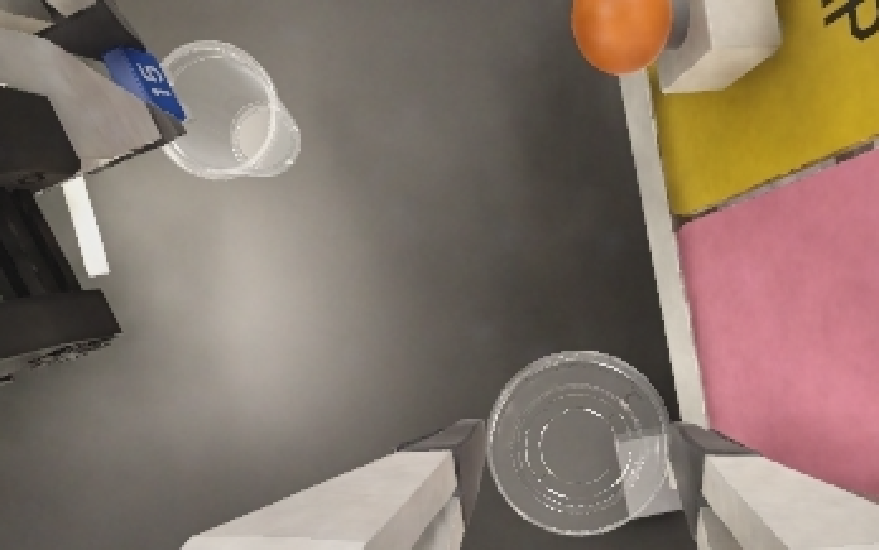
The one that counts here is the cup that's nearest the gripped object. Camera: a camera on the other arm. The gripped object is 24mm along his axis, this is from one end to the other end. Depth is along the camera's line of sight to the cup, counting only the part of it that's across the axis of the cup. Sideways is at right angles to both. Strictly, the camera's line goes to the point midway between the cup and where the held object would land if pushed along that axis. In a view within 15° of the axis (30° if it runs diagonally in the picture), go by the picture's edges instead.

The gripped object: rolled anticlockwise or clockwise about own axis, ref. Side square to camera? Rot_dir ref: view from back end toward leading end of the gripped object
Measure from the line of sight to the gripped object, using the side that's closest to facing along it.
Anticlockwise

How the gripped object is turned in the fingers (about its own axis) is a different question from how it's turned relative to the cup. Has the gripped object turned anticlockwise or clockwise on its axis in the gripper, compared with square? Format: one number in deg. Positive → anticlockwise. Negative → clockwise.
1

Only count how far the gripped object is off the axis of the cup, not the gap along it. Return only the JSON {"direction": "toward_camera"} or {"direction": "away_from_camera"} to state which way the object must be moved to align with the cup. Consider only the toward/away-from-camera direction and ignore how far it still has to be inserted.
{"direction": "toward_camera"}

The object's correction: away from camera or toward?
Toward the camera.

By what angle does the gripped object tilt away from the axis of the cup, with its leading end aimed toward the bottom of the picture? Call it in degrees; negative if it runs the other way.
-12

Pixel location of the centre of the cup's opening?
(212, 110)

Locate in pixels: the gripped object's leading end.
(184, 96)

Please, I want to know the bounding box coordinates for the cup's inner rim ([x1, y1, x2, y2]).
[154, 50, 269, 169]

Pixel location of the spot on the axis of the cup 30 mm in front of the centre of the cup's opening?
(150, 76)

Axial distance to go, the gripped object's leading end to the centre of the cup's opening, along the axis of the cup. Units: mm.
3.2 mm

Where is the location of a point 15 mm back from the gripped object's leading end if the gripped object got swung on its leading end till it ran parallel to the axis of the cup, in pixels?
(152, 79)

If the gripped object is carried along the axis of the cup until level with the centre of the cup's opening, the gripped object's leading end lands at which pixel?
(190, 99)

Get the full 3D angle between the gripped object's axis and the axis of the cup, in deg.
12

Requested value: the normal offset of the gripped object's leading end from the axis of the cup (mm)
7.7
